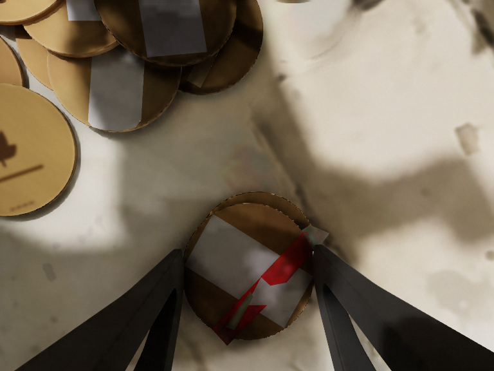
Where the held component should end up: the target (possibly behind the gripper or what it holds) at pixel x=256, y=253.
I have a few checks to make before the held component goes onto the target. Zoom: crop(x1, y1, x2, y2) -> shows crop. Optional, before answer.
crop(120, 120, 370, 370)
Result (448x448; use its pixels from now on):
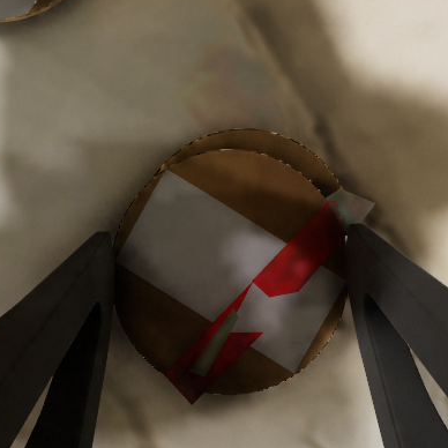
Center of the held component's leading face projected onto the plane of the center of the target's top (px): (229, 256)
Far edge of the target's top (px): (263, 346)
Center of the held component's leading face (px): (230, 267)

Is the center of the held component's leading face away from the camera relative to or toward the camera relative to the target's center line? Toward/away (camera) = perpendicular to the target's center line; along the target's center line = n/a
Away

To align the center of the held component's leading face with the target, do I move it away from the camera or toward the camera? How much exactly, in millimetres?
Toward, 3.7 mm
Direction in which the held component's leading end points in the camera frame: [-0.03, 0.11, 0.99]
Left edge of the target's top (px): (134, 259)
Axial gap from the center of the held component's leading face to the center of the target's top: 7.3 mm

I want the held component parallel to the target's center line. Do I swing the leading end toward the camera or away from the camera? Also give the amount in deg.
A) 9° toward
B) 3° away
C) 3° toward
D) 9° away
A

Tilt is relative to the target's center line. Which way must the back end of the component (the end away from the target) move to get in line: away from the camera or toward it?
Away from the camera

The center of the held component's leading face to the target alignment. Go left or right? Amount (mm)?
Right, 4.6 mm

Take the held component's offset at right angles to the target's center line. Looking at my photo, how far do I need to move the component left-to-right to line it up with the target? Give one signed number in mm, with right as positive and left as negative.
+4.6 mm
